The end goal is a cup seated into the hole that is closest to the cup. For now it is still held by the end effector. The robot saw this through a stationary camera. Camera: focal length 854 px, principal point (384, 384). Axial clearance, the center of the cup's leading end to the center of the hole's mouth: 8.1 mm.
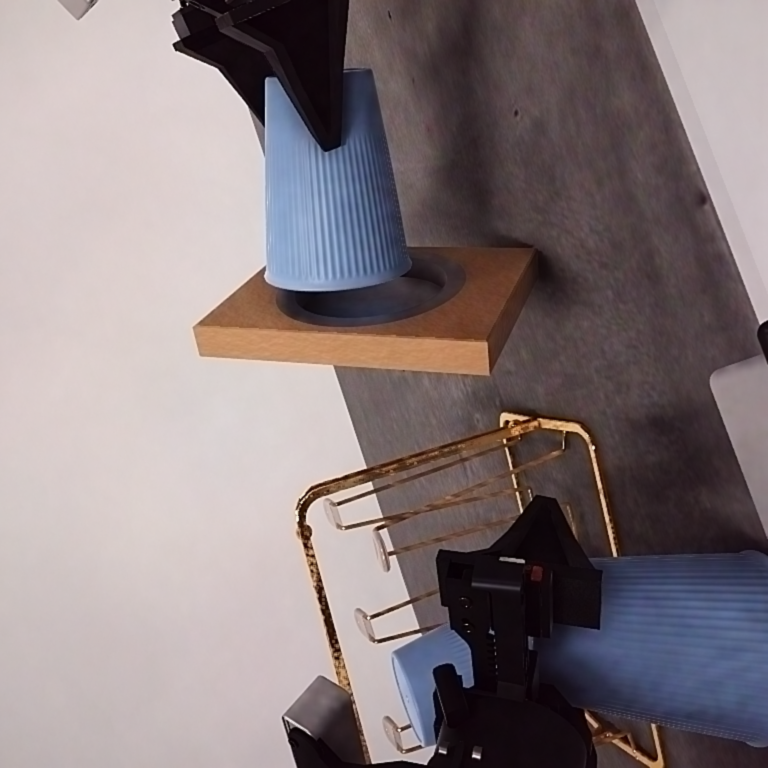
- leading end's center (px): (338, 270)
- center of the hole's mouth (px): (370, 284)
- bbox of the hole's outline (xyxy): [294, 256, 446, 317]
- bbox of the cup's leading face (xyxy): [265, 252, 411, 292]
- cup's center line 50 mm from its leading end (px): (330, 182)
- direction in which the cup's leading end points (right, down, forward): [0.07, 0.92, 0.38]
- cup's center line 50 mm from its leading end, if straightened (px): (325, 185)
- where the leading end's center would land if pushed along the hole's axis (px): (340, 283)
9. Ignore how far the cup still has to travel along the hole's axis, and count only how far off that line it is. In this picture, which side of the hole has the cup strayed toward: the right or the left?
It has strayed toward the left.
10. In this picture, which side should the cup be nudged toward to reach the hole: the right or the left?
It should be nudged toward the right.
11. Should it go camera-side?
Yes.
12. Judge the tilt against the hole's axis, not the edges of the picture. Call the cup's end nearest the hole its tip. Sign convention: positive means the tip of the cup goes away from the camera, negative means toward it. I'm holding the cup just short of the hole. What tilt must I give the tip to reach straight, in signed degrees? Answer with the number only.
6
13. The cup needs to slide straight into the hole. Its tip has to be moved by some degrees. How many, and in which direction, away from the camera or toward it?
6 degrees, away from the camera.
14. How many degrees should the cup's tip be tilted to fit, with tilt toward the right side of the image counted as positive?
3°
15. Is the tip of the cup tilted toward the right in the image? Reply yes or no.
no
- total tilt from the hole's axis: 7°
